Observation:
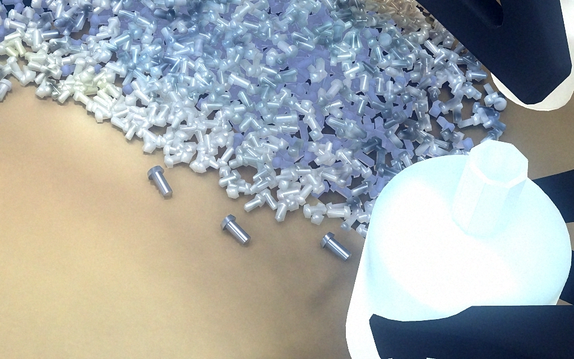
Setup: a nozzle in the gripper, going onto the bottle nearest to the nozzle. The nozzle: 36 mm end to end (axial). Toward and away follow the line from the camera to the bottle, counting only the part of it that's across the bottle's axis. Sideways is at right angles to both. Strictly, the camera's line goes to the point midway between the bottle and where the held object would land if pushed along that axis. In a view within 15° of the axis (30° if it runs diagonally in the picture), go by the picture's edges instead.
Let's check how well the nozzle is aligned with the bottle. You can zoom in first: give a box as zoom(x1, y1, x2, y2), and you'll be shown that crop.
zoom(294, 0, 574, 280)
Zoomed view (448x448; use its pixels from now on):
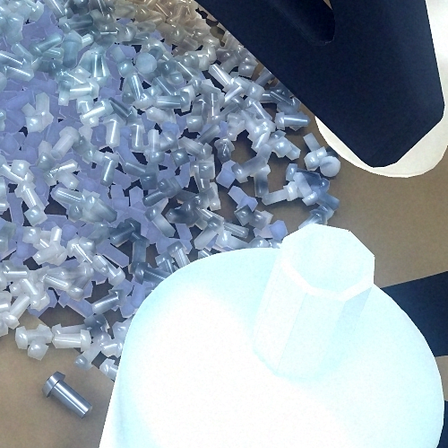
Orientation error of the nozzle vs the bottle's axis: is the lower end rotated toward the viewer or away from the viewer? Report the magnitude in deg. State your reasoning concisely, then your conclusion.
Lower end at x=380, y=126
20 mm back along its center line: x=436, y=10
If it were straight, that would be at x=422, y=14
The difference has a component of 8.9 px away from the viewer
At about 5.75 px/mm, that's 8.9 / 5.75 = 1.5 mm
Its top leans asin(1.5 / 20) = 4° that way, so its lower end points toward the viewer
Answer: 4 degrees toward
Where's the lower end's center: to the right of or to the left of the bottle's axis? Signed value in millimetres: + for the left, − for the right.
-0.2
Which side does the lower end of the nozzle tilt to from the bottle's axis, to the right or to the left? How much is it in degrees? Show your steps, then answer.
Lower end at x=380, y=126
20 mm back along its center line: x=436, y=10
If it were straight, that would be at x=422, y=14
The difference has a component of 12.1 px to the right
At about 8.51 px/mm, that's 12.1 / 8.51 = 1.4 mm
Its top leans asin(1.4 / 20) = 4° that way, so its lower end points to the left
Answer: 4 degrees left
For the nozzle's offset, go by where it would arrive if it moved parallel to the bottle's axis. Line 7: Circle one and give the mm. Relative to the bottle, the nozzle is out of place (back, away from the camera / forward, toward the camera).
Back, away from the camera, 5.0 mm
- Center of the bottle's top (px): x=328, y=261
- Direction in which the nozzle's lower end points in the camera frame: [-0.22, 0.64, 0.74]
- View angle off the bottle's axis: 42 degrees
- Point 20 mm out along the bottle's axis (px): x=365, y=161
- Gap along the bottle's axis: 21.5 mm
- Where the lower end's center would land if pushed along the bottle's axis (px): x=339, y=235
